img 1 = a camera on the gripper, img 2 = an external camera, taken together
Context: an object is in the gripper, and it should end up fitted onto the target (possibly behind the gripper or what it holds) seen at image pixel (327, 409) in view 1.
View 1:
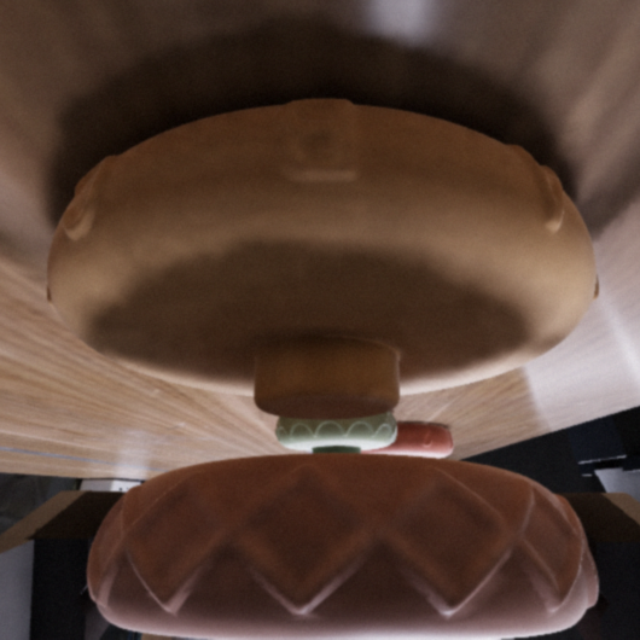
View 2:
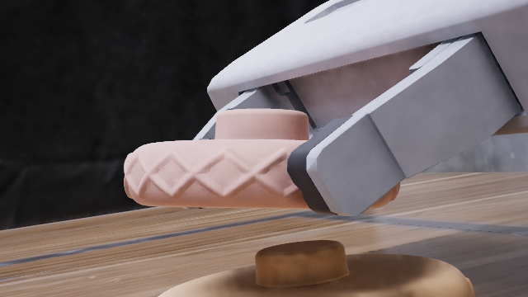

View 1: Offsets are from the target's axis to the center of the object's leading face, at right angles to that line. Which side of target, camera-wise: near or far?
Far.

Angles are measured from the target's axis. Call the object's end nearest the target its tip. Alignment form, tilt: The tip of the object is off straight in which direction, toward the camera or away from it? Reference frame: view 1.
The tip is off straight by 9° away from the camera.

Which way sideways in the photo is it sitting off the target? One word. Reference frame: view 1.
right

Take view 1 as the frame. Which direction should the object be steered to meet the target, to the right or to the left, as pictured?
It should be steered to the left.
